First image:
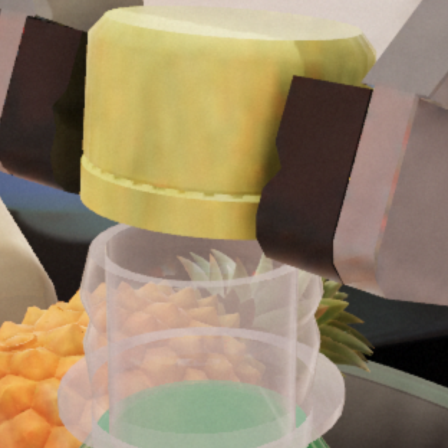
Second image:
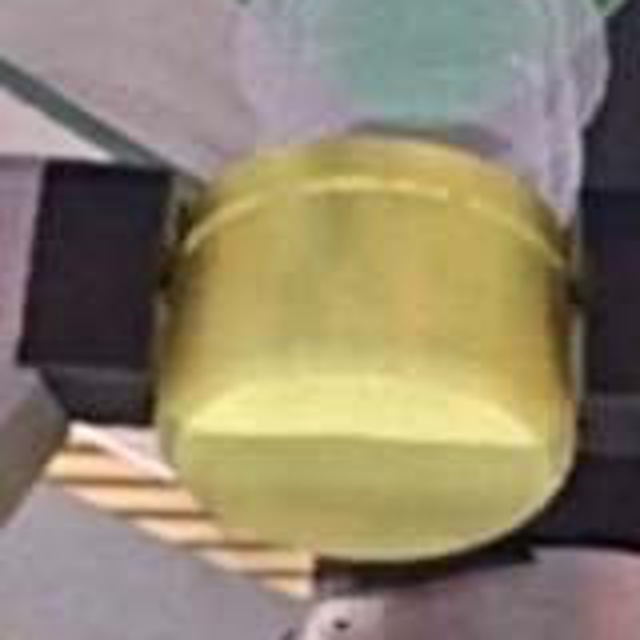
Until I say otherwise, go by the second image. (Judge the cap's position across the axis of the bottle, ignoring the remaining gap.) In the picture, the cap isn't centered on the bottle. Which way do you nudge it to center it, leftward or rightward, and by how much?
Rightward, 3.1 mm

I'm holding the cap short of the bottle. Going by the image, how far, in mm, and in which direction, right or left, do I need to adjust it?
3.1 mm, right

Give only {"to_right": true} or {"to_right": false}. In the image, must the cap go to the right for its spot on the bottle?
{"to_right": true}

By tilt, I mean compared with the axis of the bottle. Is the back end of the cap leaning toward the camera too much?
No

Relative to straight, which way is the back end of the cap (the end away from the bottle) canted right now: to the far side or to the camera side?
Far side
